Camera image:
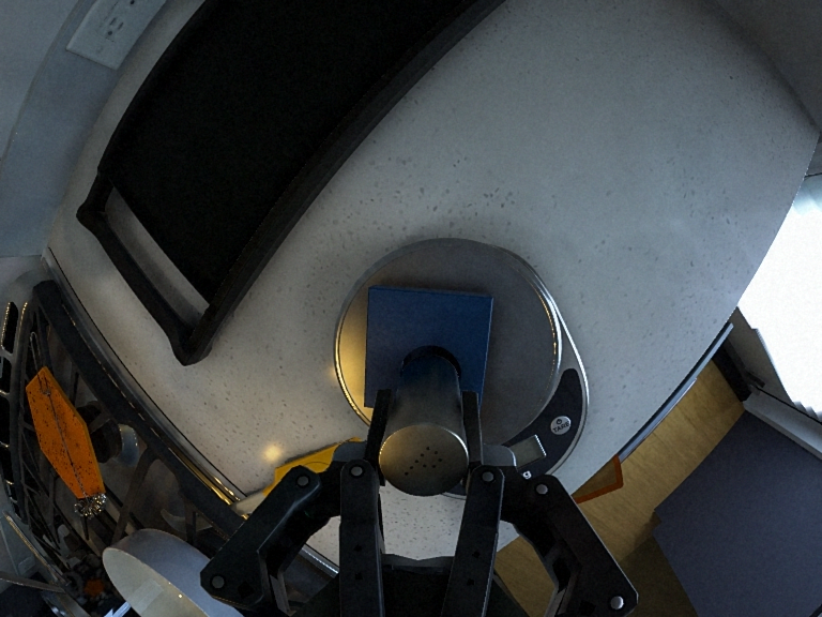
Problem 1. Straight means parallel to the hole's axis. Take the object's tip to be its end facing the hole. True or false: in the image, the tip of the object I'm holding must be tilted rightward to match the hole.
True
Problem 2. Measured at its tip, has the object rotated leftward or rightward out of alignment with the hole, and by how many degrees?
Leftward, 3°
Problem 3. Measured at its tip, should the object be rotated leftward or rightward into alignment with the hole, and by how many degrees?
Rightward, 3°
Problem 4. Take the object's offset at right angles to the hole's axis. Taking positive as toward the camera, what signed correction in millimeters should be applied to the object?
+2.5 mm
